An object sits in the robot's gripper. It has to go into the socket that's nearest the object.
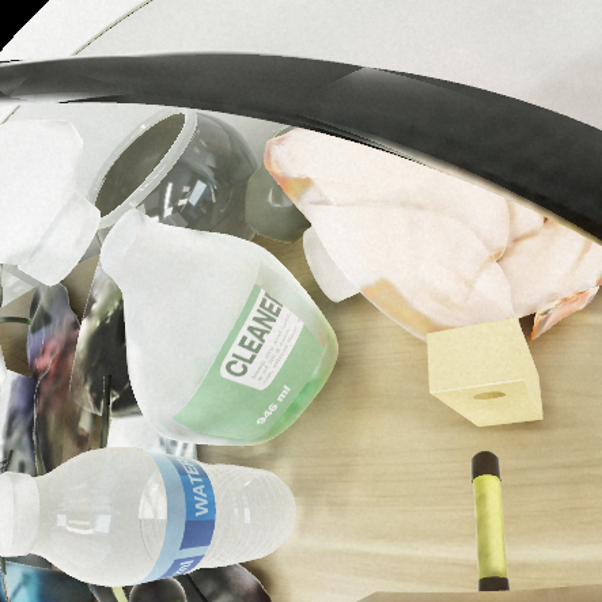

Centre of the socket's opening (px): [488, 395]
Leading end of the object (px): [484, 455]
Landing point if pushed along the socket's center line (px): [480, 397]
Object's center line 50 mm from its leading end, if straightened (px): [490, 562]
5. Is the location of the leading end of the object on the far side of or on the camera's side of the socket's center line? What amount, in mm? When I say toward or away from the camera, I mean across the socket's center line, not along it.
Can't tell exactly from this view: probably between 2.0 mm to the camera's side and 9.0 mm to the far side. A closer look or another angle would help.
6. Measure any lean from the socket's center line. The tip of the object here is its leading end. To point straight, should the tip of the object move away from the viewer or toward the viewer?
toward
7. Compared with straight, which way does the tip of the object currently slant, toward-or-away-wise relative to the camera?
Away from the camera
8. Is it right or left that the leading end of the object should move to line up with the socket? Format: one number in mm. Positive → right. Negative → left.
4.2
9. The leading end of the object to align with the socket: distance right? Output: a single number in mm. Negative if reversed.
4.2
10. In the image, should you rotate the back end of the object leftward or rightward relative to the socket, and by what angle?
Rightward, 2°
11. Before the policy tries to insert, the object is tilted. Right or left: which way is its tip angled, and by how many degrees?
Right, 2 degrees
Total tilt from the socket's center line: 25°
